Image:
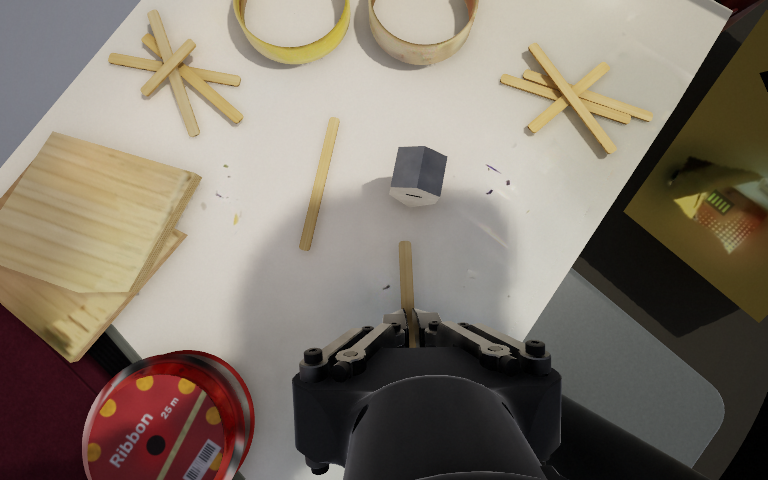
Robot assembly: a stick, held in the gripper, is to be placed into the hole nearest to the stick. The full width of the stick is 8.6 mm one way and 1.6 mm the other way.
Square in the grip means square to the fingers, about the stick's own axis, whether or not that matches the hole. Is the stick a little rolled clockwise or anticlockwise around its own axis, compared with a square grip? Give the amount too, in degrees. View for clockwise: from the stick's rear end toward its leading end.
Unclear from this view: somewhere between 18° clockwise and 20° anticlockwise. A closer look or another angle would help.
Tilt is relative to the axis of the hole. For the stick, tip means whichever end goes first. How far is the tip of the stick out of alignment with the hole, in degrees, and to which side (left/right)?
13 degrees, left
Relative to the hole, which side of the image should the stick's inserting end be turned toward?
Right
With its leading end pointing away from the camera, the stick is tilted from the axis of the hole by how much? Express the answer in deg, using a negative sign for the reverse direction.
1
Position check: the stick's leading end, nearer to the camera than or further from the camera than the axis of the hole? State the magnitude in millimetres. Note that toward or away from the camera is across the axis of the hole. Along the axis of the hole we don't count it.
Can't tell exactly from this view: probably between 11.0 mm nearer and 1.0 mm further. A closer look or another angle would help.
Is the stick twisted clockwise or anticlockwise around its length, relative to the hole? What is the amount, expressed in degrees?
Unclear from this view: probably between 3° anticlockwise and 41° anticlockwise. A closer look or another angle would help.
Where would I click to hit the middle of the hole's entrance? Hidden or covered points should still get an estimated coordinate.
(413, 195)
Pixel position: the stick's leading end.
(404, 240)
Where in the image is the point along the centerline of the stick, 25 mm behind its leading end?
(406, 277)
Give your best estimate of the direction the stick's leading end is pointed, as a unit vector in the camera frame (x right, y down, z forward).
[-0.04, -0.99, 0.17]
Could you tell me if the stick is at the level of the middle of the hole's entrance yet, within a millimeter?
no
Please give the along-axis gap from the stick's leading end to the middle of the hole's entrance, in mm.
33.2
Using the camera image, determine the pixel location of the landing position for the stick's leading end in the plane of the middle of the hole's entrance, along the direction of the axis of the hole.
(413, 194)
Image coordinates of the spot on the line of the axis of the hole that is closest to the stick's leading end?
(404, 241)
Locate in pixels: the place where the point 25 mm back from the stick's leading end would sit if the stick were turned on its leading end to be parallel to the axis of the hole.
(397, 276)
